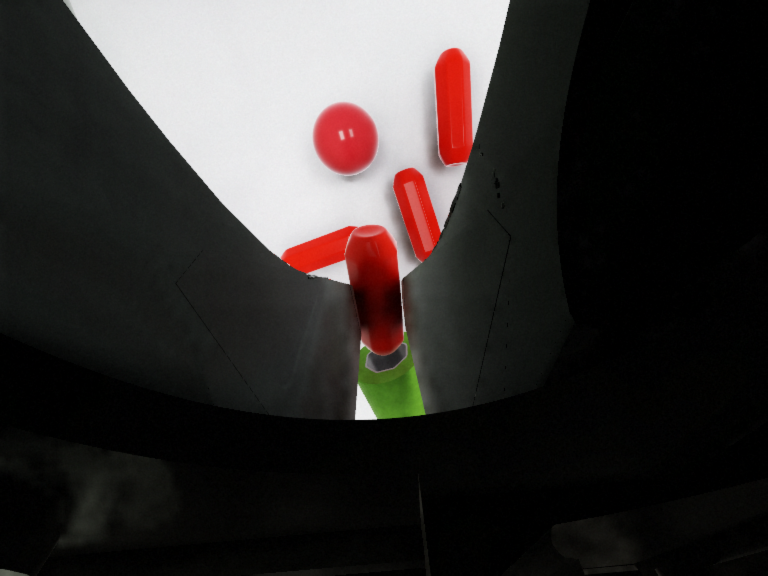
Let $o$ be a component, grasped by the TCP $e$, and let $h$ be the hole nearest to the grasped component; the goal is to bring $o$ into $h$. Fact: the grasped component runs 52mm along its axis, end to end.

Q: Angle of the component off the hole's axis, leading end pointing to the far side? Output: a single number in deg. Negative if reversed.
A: 13
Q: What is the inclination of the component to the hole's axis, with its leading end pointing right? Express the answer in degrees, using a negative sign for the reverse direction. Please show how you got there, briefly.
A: Leading end at [384, 345]
50 mm back along its center line: [369, 236]
If it were straight, that would be at [333, 236]
The difference has a component of 31.0 px right
At about 2.98 px/mm, that's 31.0 / 2.98 = 10.4 mm
Its tail end leans asin(10.4 / 50) = 12° that way, so its leading end points left
Final answer: -12
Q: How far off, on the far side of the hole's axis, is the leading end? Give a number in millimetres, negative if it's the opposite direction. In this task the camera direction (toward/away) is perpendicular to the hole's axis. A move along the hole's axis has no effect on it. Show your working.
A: Leading end at [384, 345], hole at [386, 355]
Gap along the axis ≈ 7.6 mm
Pushed straight in, it lands at [390, 359]
Its miss has a component of 5.4 px to the near side
Scale that way ≈ 1.4 px/mm
Offset = 5.4 / 1.4 = 3.9 mm
Final answer: -3.9
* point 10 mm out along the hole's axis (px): [378, 337]
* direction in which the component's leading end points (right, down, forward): [0.10, 0.82, 0.57]
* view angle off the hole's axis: 54°
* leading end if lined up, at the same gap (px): [380, 342]
